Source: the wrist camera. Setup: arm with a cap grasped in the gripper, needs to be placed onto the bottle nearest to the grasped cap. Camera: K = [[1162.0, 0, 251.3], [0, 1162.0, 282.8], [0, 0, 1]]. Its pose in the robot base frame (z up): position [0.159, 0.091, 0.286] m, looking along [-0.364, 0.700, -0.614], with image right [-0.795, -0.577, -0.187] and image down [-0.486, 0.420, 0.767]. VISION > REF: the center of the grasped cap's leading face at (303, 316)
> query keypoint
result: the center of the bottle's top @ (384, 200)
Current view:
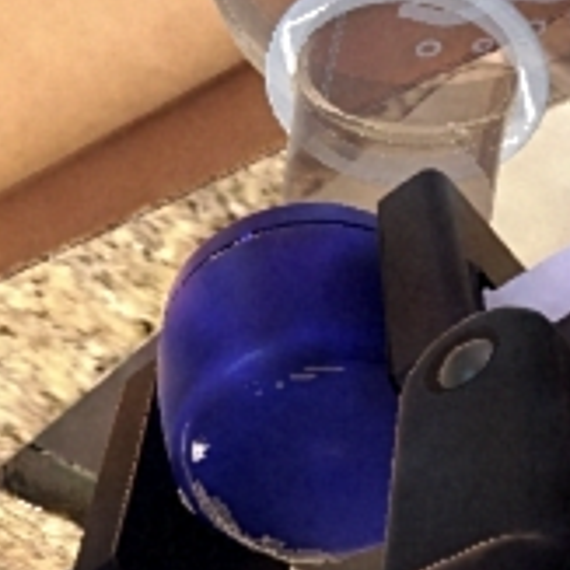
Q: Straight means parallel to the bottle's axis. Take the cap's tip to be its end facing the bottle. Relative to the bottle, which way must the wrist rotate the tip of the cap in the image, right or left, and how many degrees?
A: Right, 13 degrees
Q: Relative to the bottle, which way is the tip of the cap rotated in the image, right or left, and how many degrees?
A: Left, 13 degrees
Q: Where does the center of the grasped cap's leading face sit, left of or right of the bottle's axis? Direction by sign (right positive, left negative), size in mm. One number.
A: -6.3
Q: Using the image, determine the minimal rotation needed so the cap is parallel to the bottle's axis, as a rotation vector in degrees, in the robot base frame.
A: [-20, 3, 0]
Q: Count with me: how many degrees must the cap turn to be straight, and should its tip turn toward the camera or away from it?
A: 16 degrees, toward the camera.
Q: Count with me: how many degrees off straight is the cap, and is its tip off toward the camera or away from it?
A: 16 degrees, away from the camera.
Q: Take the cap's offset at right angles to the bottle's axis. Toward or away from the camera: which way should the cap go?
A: Toward the camera
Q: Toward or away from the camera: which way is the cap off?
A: Away from the camera
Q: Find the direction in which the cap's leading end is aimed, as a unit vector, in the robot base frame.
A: [0.04, 0.35, -0.94]
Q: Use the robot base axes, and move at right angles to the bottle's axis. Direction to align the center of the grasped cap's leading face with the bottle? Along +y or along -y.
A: -y
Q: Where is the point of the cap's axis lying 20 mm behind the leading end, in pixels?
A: (325, 450)
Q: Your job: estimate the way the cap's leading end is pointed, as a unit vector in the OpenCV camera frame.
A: [-0.06, -0.59, 0.80]
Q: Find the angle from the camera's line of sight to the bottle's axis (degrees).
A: 47°
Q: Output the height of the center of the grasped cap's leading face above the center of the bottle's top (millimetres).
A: 13.5 mm
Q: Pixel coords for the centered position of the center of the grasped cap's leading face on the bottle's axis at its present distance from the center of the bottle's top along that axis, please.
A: (369, 296)
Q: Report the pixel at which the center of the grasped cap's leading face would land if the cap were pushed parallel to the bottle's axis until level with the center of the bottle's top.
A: (323, 221)
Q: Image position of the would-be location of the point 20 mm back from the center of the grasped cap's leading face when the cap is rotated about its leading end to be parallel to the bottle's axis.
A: (270, 481)
